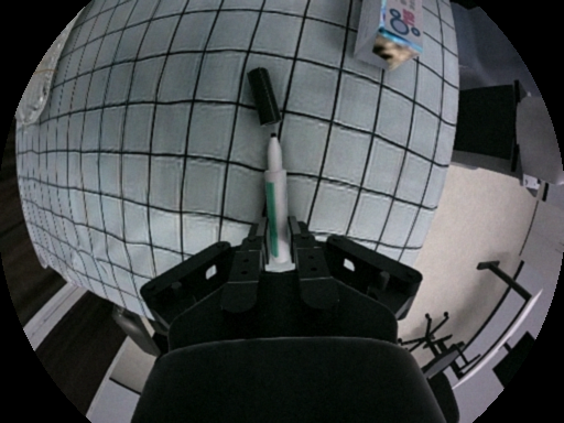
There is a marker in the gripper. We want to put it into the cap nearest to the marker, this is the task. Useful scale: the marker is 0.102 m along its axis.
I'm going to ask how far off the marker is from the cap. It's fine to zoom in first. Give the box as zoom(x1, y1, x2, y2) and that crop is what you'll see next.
zoom(200, 70, 320, 190)
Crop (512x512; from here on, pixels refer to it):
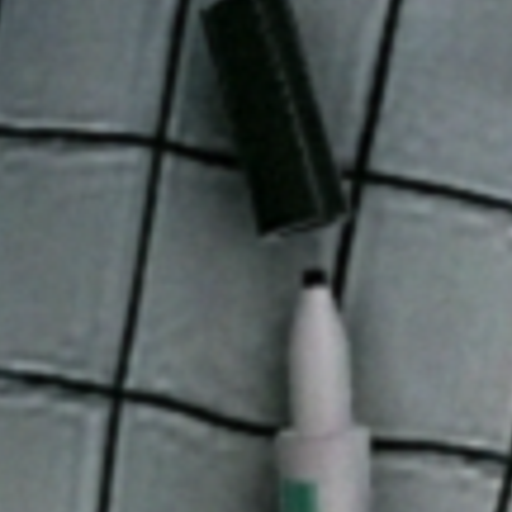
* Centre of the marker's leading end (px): (313, 269)
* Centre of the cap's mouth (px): (306, 228)
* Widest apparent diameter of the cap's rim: 63 px
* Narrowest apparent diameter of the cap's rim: 7 px
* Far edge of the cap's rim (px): (306, 231)
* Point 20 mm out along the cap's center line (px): (336, 343)
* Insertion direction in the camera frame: [-0.25, -0.91, -0.32]
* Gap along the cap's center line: 7.0 mm
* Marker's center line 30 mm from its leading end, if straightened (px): (359, 441)
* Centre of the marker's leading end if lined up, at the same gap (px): (316, 268)
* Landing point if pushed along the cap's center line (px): (303, 229)
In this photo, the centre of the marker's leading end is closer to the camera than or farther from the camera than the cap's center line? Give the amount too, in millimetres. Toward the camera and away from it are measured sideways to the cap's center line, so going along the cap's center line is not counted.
Can't tell exactly from this view: somewhere between 13.0 mm closer and 15.0 mm farther. A closer look or another angle would help.
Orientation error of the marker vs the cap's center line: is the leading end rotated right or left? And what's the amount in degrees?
Right, 12°
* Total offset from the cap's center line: 0.6 mm
